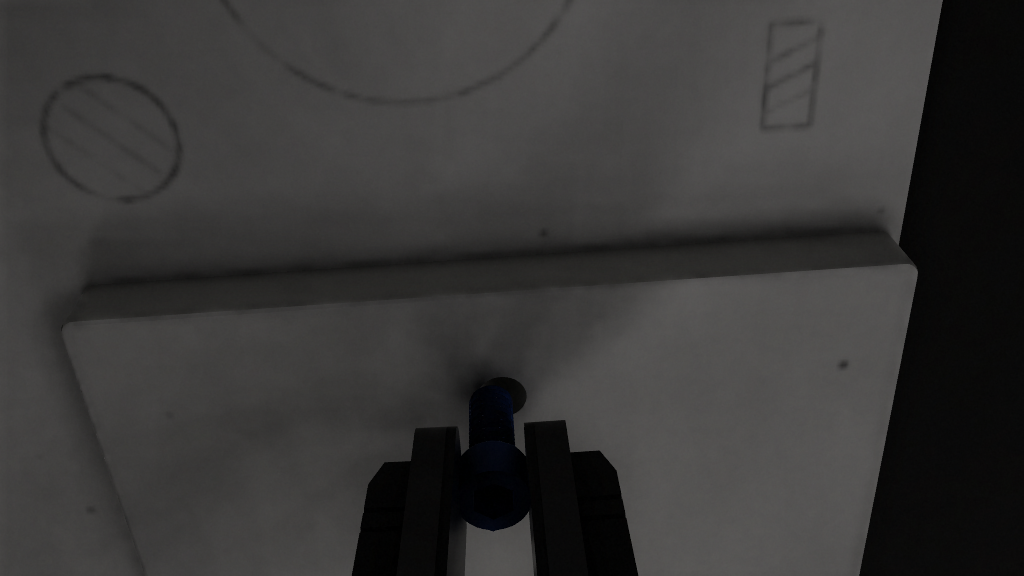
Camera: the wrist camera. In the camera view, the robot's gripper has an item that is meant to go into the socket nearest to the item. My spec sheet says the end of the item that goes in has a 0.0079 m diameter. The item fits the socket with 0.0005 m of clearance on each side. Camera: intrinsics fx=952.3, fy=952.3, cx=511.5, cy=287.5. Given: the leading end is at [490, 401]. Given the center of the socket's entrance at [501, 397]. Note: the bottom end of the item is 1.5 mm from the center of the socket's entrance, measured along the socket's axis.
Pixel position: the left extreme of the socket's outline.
[477, 399]
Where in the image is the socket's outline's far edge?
[503, 416]
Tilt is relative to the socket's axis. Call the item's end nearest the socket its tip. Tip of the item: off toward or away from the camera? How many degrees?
Away, 3°
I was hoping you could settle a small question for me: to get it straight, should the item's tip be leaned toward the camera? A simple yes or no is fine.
Yes
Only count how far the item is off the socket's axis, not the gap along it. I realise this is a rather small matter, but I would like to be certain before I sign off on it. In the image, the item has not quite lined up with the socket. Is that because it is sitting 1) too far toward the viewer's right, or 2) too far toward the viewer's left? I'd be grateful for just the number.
2
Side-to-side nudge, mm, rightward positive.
2.1 mm
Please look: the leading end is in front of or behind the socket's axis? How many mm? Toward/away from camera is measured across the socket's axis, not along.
0.4 mm in front
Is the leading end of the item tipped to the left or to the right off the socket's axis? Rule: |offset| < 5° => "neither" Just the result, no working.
neither
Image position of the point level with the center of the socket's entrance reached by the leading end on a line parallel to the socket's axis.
[490, 396]
